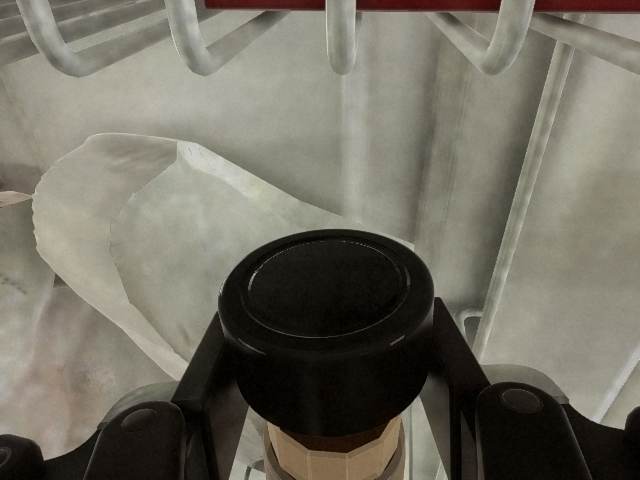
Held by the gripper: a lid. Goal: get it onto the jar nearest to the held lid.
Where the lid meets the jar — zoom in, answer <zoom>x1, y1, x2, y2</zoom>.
<zoom>170, 160, 490, 480</zoom>
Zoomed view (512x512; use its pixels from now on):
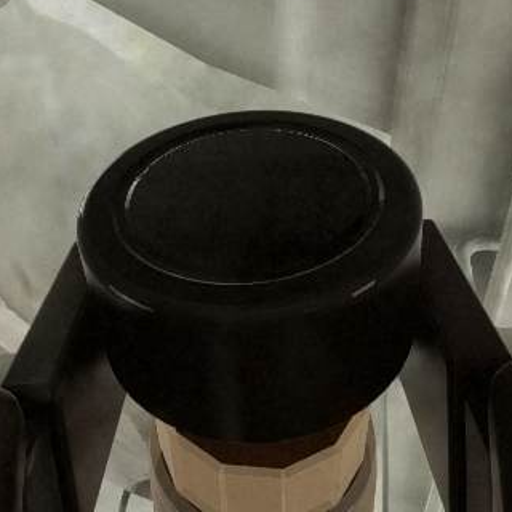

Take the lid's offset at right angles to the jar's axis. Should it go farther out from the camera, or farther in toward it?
Farther out from the camera, 7 mm.

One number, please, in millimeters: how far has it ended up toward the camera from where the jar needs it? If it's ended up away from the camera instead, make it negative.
+7 mm

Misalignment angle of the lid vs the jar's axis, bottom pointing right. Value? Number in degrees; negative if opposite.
4

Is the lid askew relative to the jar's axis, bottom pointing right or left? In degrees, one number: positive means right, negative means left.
4

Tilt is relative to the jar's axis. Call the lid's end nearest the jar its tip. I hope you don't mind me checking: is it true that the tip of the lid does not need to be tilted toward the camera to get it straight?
Yes

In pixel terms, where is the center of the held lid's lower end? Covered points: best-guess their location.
(257, 304)

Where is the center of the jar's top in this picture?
(261, 369)

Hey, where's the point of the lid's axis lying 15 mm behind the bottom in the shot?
(249, 221)

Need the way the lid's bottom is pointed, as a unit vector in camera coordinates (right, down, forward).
[0.08, 0.86, 0.50]

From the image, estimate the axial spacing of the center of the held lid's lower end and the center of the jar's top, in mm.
25

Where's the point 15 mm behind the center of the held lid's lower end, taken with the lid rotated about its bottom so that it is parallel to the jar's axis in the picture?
(257, 226)

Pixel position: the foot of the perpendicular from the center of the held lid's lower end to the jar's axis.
(261, 268)

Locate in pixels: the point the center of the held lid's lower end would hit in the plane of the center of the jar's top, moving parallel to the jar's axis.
(258, 407)
